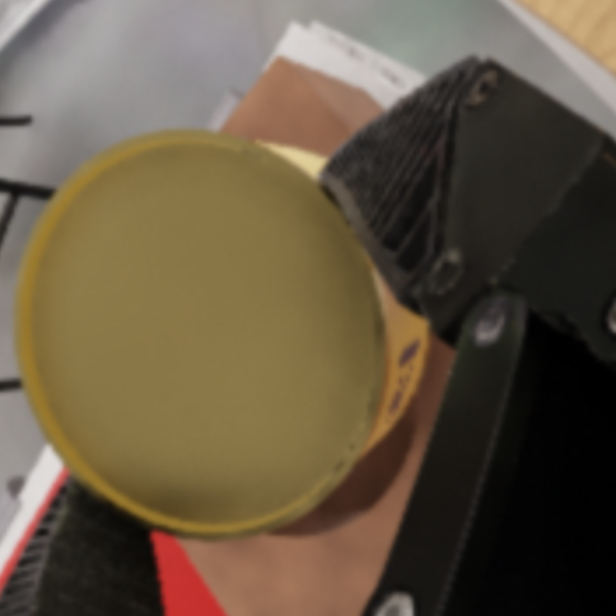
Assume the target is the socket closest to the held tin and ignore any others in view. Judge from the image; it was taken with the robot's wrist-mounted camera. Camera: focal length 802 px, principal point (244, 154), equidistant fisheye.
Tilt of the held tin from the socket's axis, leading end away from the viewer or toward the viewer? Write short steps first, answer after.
If it were straight, the held tin would be seen about 35° from end-on
It's seen about 23° from end-on
Its tail end leans 35 - 23 = 12° toward the viewer, so its leading end points away from the viewer
=> Away

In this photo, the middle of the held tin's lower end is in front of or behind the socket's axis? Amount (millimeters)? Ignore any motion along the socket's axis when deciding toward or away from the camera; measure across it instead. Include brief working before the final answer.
Leading end at (264, 315), socket at (272, 383)
Gap along the axis ≈ 11.7 mm
Pushed straight in, it lands at (293, 313)
Its miss has a component of 30.8 px toward the viewer
Scale that way ≈ 3.57 px/mm
Offset = 30.8 / 3.57 = 8.6 mm
=> In front, 8.6 mm

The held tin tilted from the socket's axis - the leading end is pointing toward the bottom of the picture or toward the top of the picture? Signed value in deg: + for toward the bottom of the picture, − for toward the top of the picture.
-6
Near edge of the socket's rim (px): (418, 365)
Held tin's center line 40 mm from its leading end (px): (176, 341)
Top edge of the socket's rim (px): (250, 227)
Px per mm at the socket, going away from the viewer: 3.5
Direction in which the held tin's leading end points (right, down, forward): [0.40, 0.07, 0.91]
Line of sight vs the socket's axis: 35°
